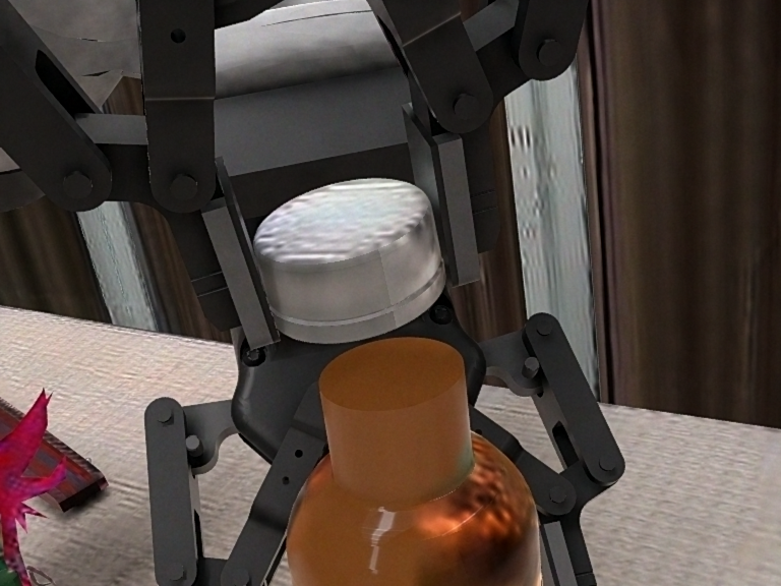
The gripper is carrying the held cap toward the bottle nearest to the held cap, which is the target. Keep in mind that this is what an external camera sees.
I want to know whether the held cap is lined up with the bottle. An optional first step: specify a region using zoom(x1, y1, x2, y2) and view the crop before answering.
zoom(210, 120, 530, 440)
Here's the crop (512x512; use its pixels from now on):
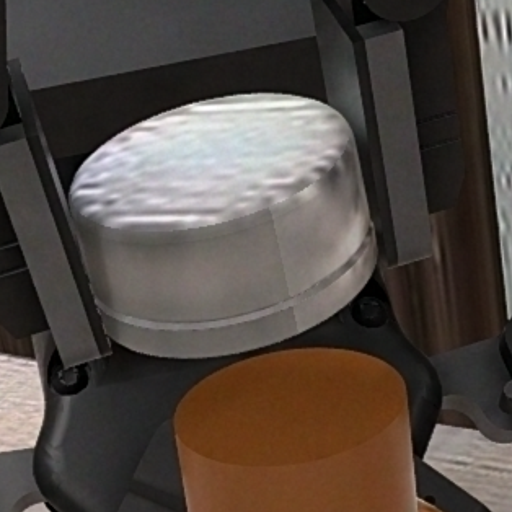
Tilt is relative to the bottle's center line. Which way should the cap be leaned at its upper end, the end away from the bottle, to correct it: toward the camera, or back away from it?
Back away from it
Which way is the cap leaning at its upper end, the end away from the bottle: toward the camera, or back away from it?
Toward the camera
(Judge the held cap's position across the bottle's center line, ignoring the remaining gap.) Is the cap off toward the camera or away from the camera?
away from the camera
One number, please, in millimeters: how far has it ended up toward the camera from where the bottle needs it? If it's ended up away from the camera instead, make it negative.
-3 mm
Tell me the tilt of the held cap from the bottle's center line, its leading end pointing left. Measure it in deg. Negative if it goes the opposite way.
-4.3
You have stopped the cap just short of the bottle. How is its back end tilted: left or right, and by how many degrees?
Left, 4.3°
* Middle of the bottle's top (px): (289, 403)
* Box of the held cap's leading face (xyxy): [95, 203, 378, 359]
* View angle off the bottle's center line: 61.1°
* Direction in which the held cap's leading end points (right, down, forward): [0.20, 0.84, 0.50]
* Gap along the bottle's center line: 20 mm
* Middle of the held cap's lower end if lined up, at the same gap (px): (269, 278)
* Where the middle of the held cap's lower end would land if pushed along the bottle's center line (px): (257, 398)
